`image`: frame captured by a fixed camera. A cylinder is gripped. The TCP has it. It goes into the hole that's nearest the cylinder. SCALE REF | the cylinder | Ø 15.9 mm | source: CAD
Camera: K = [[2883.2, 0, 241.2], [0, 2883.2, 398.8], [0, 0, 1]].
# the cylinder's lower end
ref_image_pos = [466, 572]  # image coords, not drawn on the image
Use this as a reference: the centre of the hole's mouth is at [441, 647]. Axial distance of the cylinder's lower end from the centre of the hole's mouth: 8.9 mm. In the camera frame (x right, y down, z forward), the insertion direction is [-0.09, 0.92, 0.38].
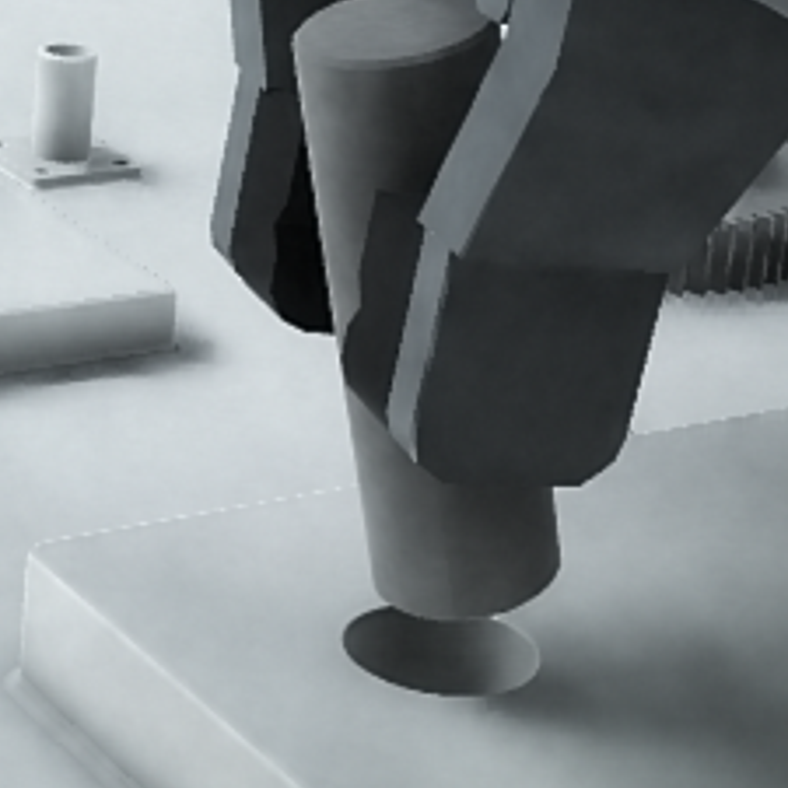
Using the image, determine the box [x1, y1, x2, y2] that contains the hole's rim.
[344, 603, 538, 694]
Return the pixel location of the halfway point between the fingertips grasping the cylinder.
[390, 386]
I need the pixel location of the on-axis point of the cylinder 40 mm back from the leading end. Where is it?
[409, 135]
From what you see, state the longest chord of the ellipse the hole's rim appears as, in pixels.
195 px
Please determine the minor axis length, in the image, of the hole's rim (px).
88 px
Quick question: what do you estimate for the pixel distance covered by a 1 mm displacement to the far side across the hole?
5.3
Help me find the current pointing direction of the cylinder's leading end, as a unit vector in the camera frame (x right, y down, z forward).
[0.15, 0.88, 0.46]
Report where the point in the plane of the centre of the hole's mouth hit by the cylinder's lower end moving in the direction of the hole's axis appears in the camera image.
[454, 666]
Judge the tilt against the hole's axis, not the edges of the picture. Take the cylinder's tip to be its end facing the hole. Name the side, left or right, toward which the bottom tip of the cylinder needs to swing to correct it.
left
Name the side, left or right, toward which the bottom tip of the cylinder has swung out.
right
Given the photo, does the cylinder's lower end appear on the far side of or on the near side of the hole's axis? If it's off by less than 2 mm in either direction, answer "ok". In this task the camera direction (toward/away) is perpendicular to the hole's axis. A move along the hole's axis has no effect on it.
Near side
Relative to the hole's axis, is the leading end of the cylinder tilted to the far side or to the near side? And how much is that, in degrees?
Far side, 7°
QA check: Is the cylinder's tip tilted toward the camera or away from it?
The tip is tilted 7° away from the camera.
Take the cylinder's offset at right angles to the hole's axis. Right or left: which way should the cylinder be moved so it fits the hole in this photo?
left
